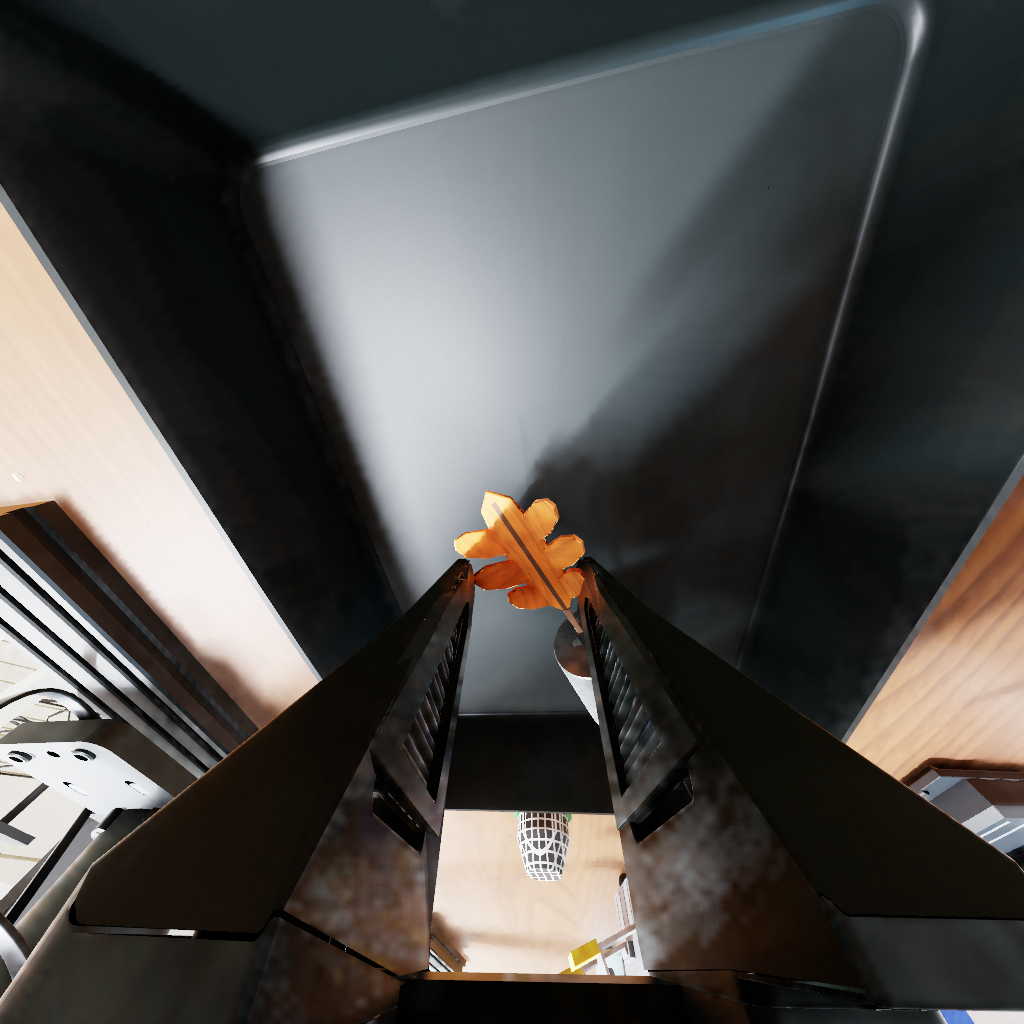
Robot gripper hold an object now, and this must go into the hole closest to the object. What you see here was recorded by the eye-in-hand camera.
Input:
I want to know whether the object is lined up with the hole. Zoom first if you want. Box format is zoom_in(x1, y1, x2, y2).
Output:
zoom_in(500, 510, 680, 690)
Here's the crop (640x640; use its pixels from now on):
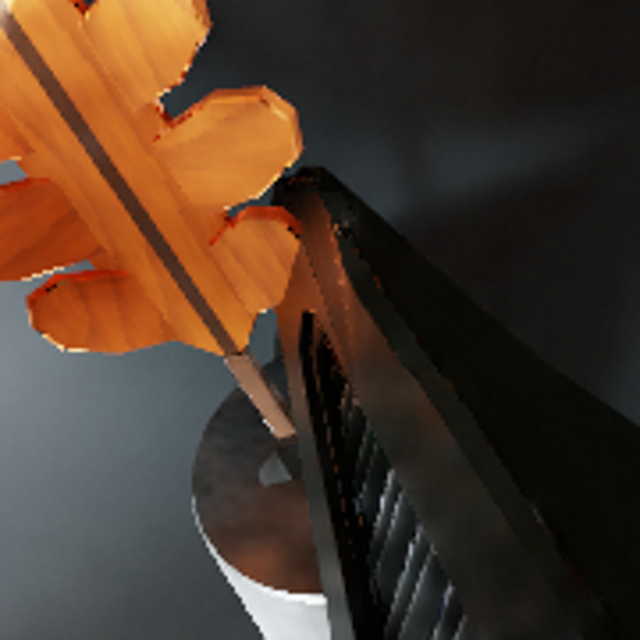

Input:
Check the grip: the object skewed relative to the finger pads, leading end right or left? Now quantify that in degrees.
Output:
Right, 29°

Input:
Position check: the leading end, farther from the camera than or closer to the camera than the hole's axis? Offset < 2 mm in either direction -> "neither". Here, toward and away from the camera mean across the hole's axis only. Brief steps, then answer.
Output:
Leading end at (287, 429), hole at (327, 454)
Gap along the axis ≈ 0.8 mm
Pushed straight in, it lands at (290, 434)
Its miss has a component of 34.7 px farther from the camera
Scale that way ≈ 8.13 px/mm
Offset = 34.7 / 8.13 = 4.3 mm
So: Farther

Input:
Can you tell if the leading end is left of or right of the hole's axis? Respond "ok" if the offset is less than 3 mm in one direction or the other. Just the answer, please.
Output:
ok

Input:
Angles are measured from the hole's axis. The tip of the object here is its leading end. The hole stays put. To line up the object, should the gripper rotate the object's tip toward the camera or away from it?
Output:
Rotate the tip 2° toward the camera.

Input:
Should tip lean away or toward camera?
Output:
toward

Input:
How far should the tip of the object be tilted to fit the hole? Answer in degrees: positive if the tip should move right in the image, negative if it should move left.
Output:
-4°

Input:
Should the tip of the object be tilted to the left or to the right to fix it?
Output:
The tip should be tilted to the left.
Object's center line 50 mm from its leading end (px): (43, 69)
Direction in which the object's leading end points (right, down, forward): [0.50, 0.76, 0.40]
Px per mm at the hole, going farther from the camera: 8.4
